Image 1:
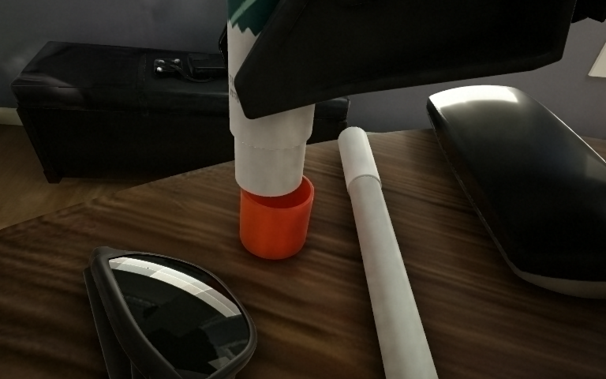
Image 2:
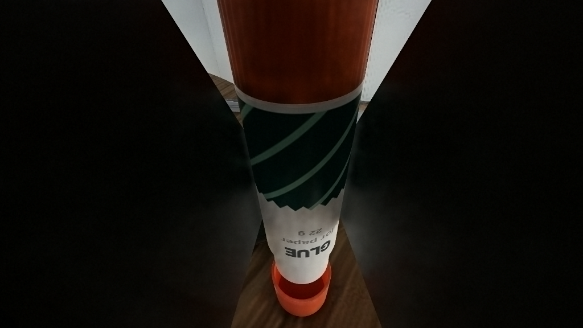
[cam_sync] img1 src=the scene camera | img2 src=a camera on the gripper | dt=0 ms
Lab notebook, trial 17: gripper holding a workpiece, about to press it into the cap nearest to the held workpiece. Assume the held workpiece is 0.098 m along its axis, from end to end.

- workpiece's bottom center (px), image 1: (268, 175)
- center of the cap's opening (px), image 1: (278, 187)
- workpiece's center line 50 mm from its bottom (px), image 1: (275, 30)
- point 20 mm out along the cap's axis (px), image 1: (283, 139)
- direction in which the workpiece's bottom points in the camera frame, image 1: [-0.09, 0.79, 0.61]
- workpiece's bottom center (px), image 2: (301, 256)
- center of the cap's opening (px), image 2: (301, 269)
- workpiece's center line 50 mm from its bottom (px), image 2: (300, 177)
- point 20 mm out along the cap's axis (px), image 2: (300, 249)
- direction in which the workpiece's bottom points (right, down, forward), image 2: [0.04, 0.73, 0.68]
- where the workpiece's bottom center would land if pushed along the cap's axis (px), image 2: (301, 261)
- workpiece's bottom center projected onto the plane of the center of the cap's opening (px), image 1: (267, 187)

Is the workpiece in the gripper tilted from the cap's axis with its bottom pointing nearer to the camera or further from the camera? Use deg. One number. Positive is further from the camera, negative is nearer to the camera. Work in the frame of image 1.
1

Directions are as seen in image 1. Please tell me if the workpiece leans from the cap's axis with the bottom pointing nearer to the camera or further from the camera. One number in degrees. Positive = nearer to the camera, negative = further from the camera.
-1

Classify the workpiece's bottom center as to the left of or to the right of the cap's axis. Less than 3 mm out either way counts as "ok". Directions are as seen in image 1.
left

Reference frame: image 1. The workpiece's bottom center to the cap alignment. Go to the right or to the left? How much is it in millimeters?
right, 4 mm

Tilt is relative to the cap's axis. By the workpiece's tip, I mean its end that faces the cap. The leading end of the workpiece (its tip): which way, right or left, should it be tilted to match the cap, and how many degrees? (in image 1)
Left, 2°

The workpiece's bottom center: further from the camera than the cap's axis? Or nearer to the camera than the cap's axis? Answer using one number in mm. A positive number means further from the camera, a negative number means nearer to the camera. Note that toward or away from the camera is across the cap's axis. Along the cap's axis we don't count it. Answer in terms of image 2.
4

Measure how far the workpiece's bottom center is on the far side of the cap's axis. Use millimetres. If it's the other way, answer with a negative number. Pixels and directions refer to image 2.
4

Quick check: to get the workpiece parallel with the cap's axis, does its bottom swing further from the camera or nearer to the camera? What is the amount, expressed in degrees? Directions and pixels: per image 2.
further, 2°

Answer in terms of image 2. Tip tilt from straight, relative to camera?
2° toward the camera.
